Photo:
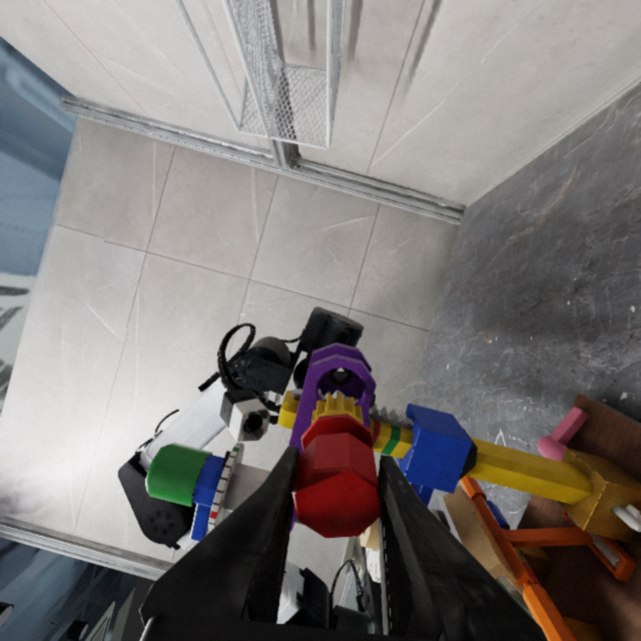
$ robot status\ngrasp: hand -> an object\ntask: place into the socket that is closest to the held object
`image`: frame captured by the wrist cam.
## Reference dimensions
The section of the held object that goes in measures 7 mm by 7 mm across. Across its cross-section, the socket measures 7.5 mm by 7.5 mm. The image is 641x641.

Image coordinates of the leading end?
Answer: [337, 394]
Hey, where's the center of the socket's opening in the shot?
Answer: [340, 374]
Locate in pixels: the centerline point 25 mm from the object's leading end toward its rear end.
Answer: [337, 416]
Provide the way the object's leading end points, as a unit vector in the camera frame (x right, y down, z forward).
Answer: [0.05, -0.28, 0.96]
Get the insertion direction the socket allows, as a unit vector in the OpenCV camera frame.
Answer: [0.05, -0.18, 0.98]
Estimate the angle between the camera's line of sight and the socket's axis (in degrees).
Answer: 20
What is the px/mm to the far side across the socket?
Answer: 1.4
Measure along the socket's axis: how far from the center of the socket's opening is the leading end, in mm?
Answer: 22 mm
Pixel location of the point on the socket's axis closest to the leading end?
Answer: [340, 387]
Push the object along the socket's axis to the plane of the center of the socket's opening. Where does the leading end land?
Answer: [337, 381]
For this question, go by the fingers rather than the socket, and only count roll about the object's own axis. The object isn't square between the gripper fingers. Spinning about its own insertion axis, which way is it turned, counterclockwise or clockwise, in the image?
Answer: clockwise
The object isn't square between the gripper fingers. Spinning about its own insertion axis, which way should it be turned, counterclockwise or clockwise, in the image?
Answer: counterclockwise
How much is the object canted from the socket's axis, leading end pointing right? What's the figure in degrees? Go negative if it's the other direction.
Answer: 0
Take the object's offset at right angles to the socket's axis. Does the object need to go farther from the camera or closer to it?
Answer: Closer to the camera, by 4 mm.
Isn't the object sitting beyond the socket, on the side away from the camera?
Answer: Yes
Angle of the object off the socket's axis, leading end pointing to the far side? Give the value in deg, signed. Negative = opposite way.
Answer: -6
